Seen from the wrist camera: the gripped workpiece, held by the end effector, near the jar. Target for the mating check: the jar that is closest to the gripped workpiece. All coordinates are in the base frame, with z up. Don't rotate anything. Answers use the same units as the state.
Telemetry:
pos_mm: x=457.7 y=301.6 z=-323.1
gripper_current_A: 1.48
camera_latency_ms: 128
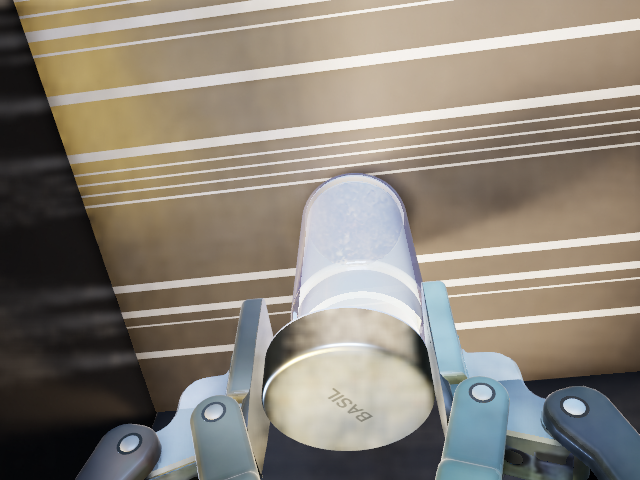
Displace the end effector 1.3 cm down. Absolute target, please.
x=457.7 y=301.6 z=-336.1
